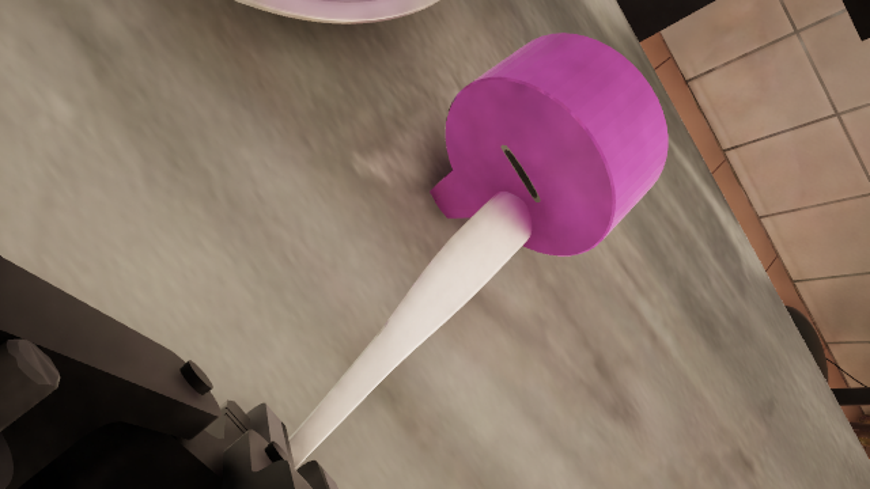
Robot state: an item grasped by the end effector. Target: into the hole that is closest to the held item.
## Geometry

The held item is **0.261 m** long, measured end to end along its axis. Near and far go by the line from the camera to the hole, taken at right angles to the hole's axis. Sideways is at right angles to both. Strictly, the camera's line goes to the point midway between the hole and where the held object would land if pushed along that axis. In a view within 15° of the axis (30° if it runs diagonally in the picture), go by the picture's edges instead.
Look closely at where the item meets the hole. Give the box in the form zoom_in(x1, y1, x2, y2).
zoom_in(390, 70, 640, 320)
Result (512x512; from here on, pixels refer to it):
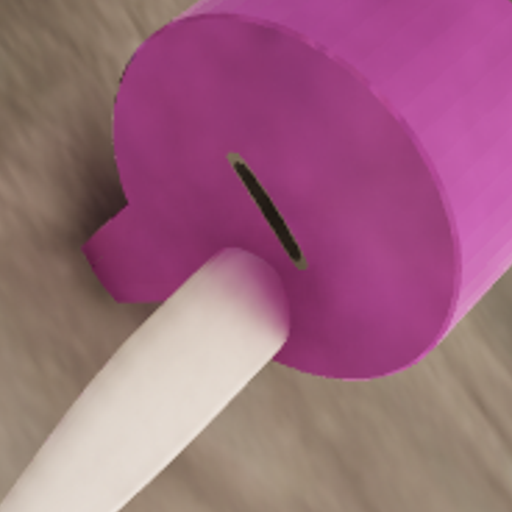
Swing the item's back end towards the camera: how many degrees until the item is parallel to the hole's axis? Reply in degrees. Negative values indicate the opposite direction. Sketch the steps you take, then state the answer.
Leading end at [273, 272]
30 mm back along its center line: [154, 402]
If it were straight, that would be at [142, 393]
The difference has a component of 2.1 px nearer to the camera
At about 3.84 px/mm, that's 2.1 / 3.84 = 0.5 mm
Its back end leans asin(0.5 / 30) = 1° that way, so its leading end points further from the camera
So: -1
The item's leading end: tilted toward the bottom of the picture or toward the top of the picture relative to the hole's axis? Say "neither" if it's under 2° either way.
up
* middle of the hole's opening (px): [269, 211]
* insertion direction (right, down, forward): [0.66, -0.57, 0.50]
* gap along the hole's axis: 7.3 mm
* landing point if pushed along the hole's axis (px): [302, 246]
